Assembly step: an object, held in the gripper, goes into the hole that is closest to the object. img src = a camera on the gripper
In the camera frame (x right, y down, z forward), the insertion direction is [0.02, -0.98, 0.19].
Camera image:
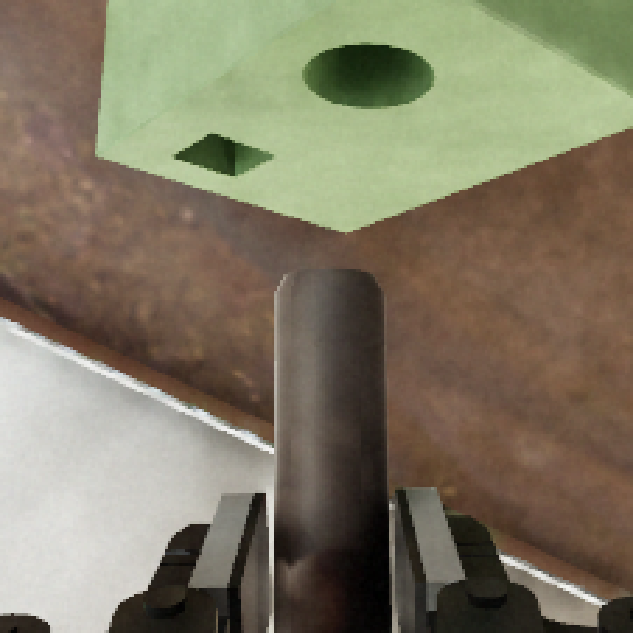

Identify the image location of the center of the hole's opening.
(368, 78)

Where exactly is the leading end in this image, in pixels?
(329, 277)

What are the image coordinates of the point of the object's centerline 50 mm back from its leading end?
(332, 589)

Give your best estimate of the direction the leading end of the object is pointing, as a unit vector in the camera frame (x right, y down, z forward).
[-0.01, -0.99, 0.11]

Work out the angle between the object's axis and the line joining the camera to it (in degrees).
78°

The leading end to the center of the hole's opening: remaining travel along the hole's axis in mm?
30.0 mm

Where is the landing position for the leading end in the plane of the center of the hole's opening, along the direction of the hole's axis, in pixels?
(334, 107)

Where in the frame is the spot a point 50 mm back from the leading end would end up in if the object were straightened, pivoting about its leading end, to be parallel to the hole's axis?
(320, 591)

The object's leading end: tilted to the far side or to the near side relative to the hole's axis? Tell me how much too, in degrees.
near side, 5°

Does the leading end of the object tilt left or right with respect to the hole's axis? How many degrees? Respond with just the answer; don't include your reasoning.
left, 2°

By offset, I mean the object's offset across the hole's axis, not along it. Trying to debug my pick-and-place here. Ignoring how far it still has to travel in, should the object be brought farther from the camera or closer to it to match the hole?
Closer

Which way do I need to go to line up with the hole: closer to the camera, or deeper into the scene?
Closer to the camera.
